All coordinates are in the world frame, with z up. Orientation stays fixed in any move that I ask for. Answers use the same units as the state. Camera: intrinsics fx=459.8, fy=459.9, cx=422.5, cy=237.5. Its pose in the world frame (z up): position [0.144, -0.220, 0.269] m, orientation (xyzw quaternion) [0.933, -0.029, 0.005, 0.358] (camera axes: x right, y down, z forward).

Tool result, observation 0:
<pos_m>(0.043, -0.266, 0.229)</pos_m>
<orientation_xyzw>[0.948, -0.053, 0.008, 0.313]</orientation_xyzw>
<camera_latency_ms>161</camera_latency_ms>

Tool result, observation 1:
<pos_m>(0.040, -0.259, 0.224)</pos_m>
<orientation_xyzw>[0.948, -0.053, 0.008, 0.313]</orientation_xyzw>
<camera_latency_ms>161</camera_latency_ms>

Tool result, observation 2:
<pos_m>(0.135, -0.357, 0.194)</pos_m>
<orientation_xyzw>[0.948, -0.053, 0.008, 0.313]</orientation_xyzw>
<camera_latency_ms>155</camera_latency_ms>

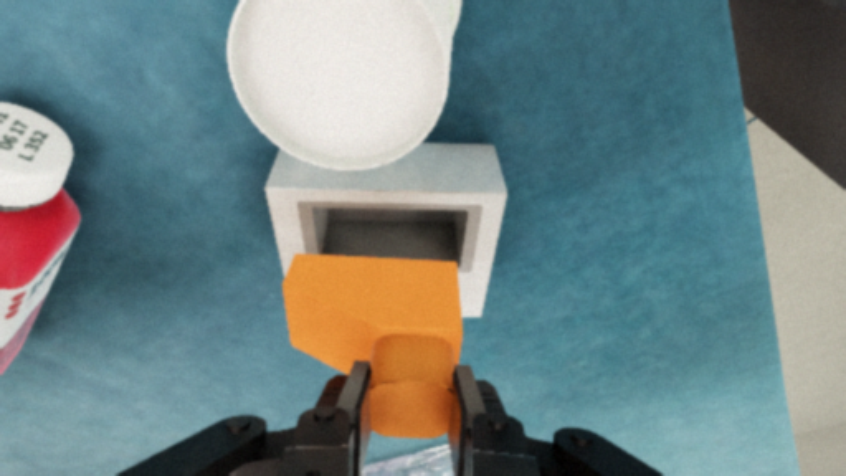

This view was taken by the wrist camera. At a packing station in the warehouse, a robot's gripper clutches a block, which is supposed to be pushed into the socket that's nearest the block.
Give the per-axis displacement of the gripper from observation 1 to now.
(0.095, -0.098, -0.030)
